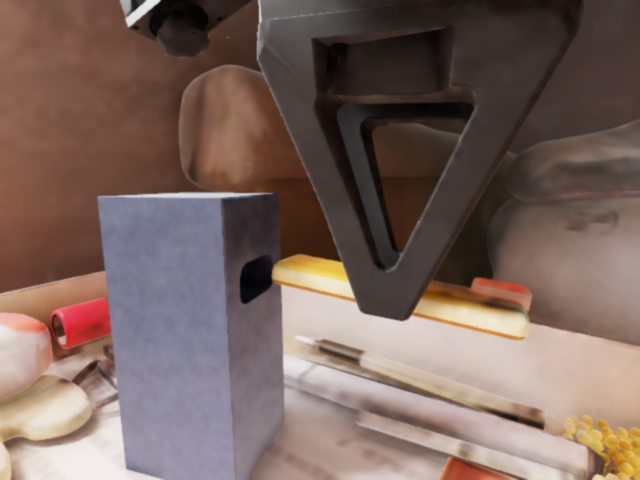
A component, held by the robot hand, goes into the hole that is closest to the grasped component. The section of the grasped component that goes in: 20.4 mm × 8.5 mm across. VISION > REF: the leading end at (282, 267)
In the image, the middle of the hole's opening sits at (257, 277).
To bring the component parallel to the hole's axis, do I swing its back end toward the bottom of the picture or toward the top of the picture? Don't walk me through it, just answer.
up
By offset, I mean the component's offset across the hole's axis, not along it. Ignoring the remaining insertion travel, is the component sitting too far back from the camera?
Yes.
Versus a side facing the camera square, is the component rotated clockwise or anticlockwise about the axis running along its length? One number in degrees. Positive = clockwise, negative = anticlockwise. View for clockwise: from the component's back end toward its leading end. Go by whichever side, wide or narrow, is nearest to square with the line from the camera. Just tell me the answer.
-16
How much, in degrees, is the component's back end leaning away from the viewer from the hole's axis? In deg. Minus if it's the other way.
-3
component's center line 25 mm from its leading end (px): (350, 281)
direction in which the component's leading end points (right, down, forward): [-0.93, -0.16, 0.34]
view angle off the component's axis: 65°
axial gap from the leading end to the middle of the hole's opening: 8 mm
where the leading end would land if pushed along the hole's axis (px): (261, 265)
